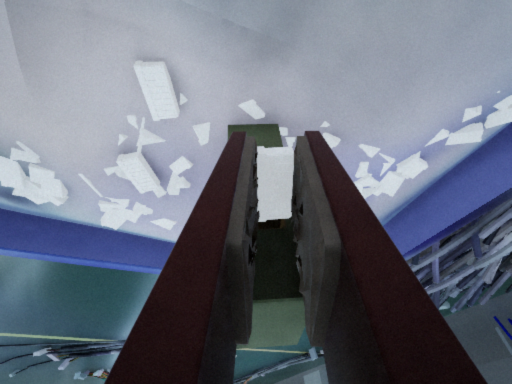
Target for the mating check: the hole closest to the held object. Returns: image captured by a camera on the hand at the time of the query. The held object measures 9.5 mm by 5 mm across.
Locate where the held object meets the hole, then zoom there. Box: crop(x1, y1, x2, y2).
crop(210, 120, 340, 250)
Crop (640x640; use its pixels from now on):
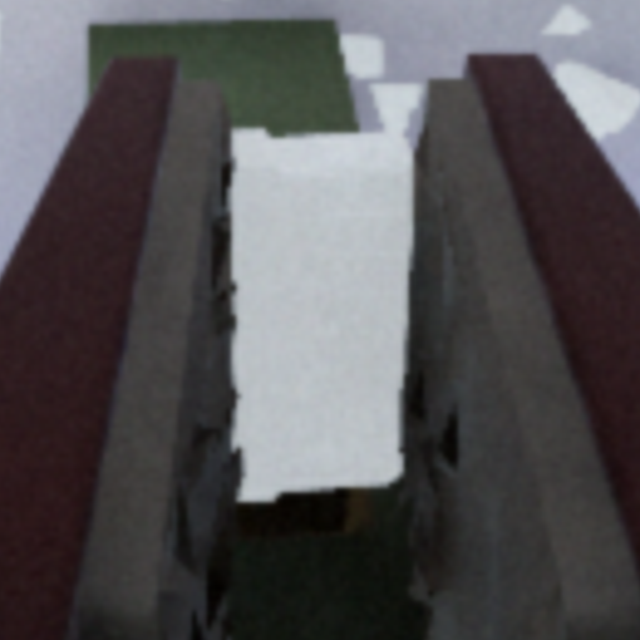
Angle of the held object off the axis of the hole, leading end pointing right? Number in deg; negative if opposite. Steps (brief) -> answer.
Leading end at [314, 473]
20 mm back along its center line: [319, 151]
If it were straight, that would be at [342, 208]
The difference has a component of 27.7 px left
At about 20.61 px/mm, that's 27.7 / 20.61 = 1.3 mm
Its back end leans asin(1.3 / 20) = 4° that way, so its leading end points right
Answer: 4
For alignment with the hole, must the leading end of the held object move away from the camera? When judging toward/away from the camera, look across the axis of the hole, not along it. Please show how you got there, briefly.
Leading end at [314, 473], hole at [272, 493]
Gap along the axis ≈ 1.2 mm
Pushed straight in, it lands at [313, 486]
Its miss has a component of 11.2 px away from the camera
Scale that way ≈ 13.59 px/mm
Offset = 11.2 / 13.59 = 0.8 mm
Answer: no
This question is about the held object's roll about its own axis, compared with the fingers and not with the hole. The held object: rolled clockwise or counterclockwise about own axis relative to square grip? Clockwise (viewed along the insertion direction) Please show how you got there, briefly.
Across its leading end, its midline runs from [233, 479] to [396, 467]
Square in the fingers, that would run from [232, 472] to [397, 473]
So it's rolled about 7° counterclockwise
Answer: counterclockwise
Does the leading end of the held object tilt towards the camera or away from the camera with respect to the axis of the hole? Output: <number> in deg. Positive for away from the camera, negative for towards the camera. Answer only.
-15
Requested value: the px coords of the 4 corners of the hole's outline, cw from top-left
[180, 457], [355, 450], [369, 531], [185, 539]
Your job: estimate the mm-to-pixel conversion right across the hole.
17.2
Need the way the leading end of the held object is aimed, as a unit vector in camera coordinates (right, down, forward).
[0.02, 0.85, 0.52]
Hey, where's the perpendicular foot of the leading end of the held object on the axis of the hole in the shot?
[273, 480]
